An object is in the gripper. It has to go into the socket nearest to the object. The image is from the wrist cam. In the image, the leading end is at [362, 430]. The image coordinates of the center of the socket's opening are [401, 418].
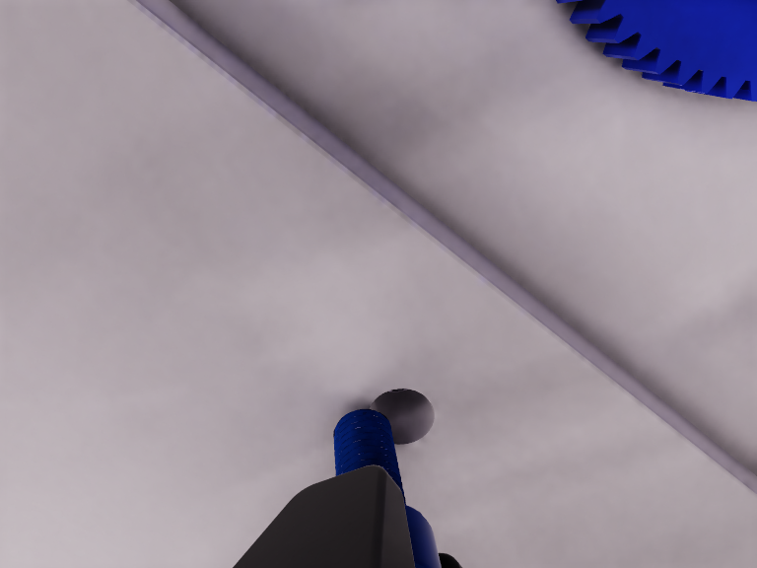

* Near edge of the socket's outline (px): [400, 390]
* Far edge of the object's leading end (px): [364, 454]
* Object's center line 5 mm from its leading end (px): [365, 454]
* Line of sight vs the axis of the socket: 36°
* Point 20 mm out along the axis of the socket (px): [412, 526]
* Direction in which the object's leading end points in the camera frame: [-0.09, -0.39, 0.92]
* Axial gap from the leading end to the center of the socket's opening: 1.3 mm
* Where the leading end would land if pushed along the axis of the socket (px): [362, 425]
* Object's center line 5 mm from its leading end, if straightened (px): [362, 454]
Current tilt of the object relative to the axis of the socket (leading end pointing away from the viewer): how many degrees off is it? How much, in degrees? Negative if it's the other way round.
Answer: 0
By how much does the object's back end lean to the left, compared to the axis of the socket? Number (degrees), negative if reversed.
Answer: -4
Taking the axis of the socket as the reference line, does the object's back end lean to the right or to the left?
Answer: Right
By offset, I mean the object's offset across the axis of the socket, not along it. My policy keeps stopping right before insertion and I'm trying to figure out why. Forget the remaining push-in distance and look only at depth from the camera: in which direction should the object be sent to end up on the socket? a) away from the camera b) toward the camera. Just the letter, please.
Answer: b
